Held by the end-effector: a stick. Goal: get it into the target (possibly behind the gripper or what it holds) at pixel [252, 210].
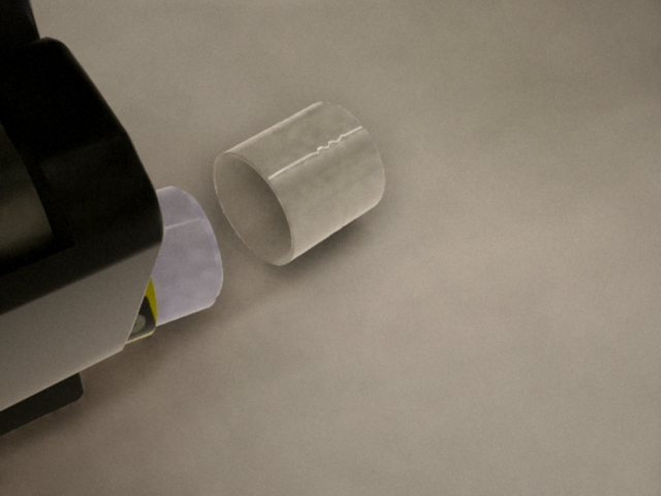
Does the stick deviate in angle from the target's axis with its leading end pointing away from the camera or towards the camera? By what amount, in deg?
1° towards
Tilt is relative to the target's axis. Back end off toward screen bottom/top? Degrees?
Toward screen top, 12°
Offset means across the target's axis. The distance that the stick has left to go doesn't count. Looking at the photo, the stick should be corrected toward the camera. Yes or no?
No
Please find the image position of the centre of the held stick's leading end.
(197, 244)
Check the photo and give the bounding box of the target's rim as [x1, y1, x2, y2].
[215, 157, 291, 261]
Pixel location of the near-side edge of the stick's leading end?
(215, 233)
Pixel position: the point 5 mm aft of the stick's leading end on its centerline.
(175, 251)
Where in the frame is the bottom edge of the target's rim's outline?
(283, 260)
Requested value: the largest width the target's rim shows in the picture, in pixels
117
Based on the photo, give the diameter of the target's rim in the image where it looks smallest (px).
52
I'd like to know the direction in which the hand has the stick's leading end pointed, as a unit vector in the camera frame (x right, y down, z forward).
[0.83, -0.30, 0.47]
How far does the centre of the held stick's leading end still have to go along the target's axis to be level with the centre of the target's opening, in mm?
18 mm
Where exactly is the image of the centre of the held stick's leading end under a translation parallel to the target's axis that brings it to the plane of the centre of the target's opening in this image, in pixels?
(262, 205)
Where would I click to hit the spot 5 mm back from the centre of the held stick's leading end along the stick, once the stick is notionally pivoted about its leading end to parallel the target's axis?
(178, 255)
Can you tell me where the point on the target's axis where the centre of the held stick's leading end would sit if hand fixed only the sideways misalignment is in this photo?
(188, 248)
